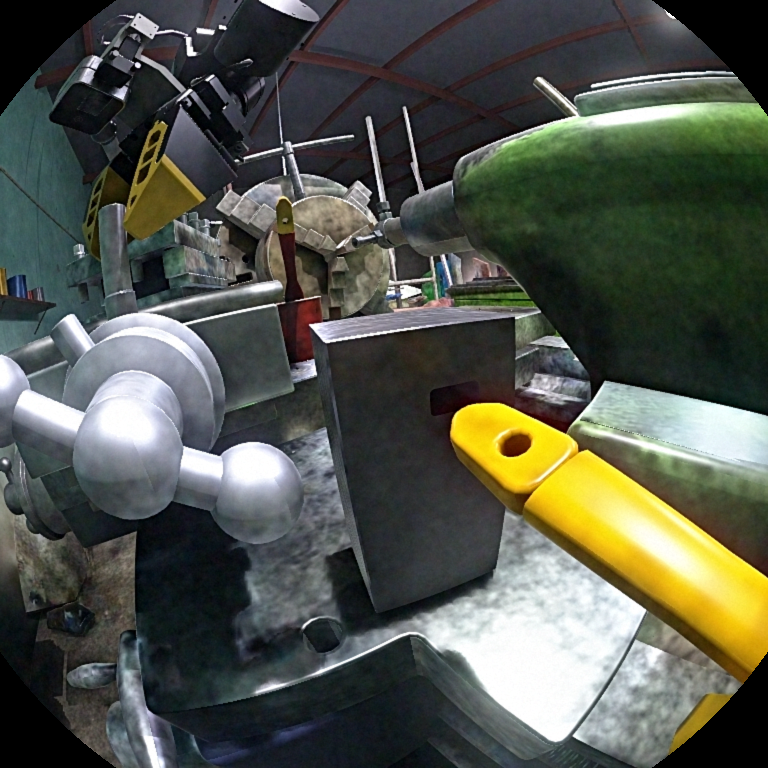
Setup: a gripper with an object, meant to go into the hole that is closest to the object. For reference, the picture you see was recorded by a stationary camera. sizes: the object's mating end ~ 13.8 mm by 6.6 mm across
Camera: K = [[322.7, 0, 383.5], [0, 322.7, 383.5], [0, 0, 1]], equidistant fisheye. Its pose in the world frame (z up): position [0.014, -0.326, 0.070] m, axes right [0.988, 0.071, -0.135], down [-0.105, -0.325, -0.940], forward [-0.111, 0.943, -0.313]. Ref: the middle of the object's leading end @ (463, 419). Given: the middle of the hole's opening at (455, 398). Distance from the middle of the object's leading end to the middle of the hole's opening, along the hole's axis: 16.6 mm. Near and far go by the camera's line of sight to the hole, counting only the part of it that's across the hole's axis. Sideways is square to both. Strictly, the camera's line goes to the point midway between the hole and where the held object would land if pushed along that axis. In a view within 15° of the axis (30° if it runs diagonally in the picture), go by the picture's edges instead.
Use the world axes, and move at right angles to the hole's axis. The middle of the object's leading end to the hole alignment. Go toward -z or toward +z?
-z

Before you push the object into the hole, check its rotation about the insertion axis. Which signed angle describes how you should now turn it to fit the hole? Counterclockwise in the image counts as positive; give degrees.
-19°

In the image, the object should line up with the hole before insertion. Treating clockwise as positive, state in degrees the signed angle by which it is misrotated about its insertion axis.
-19°

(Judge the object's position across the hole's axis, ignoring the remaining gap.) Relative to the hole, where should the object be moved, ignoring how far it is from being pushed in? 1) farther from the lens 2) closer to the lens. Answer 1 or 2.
1

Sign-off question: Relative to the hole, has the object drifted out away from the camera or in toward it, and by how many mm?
In toward the camera, 6.9 mm

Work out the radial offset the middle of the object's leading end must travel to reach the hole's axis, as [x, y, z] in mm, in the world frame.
[6.7, 2.7, -2.4]

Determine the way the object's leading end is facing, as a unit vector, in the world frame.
[-0.38, 0.92, 0.01]

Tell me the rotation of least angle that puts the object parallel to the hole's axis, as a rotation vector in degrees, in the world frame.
[0, 0, -1]
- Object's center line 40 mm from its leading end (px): (627, 534)
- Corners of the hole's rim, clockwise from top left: (429, 390), (478, 379), (478, 405), (430, 417)
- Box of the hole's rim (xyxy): [429, 379, 478, 417]
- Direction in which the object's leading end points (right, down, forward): [-0.31, -0.27, 0.91]
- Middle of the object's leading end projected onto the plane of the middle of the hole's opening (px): (429, 395)
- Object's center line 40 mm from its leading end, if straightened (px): (624, 536)
